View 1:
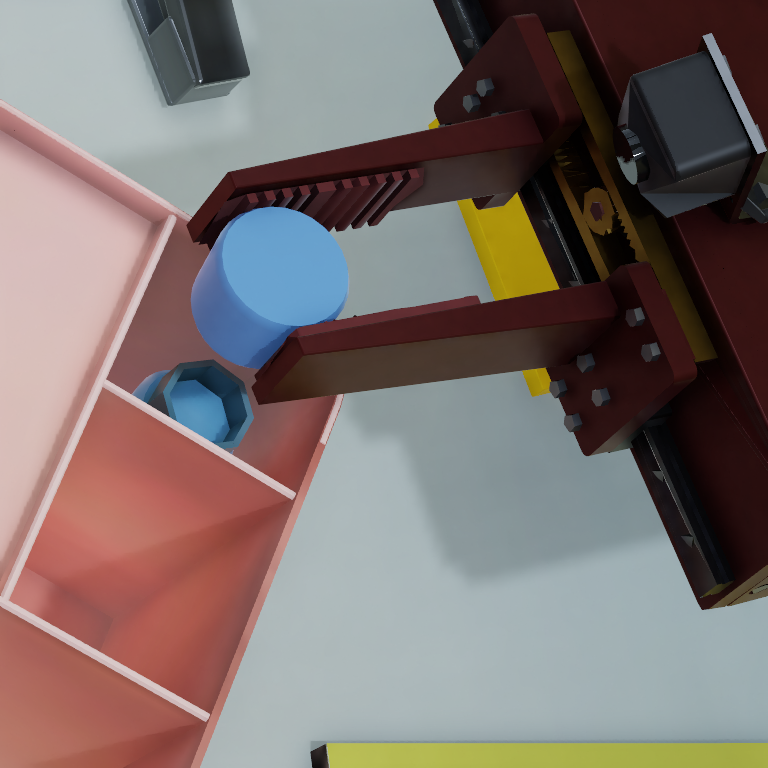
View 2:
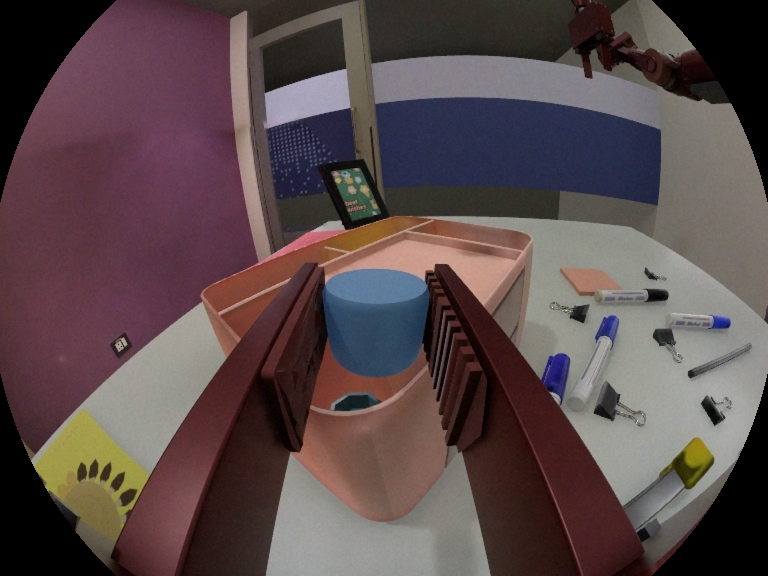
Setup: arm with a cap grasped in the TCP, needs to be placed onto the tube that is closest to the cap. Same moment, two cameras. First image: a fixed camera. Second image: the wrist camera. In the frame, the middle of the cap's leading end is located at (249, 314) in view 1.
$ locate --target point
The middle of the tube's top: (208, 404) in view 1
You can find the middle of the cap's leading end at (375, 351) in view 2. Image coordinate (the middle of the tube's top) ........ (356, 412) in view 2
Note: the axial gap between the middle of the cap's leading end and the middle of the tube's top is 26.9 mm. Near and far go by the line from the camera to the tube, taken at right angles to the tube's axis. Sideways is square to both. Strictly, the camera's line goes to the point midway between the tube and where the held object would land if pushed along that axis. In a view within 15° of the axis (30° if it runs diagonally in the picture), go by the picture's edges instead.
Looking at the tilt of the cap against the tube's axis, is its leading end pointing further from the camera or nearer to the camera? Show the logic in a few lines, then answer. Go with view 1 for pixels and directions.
If it were straight, the cap would be seen about 35° from end-on
It's seen about 34° from end-on
Its tail end leans 35 - 34 = 1° nearer to the camera, so its leading end points further from the camera
Answer: further
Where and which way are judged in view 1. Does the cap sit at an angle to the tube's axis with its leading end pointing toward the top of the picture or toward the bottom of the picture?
down
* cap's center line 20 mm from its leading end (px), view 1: (284, 268)
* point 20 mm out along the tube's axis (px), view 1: (252, 371)
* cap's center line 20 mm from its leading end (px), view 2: (376, 286)
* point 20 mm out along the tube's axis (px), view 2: (346, 372)
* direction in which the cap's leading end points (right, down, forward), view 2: [-0.02, 0.93, 0.35]
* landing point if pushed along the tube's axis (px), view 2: (383, 408)
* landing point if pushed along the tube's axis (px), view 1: (191, 361)
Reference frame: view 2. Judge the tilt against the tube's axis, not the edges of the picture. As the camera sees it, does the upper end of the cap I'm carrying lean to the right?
Yes
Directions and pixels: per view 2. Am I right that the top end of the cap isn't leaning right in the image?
No
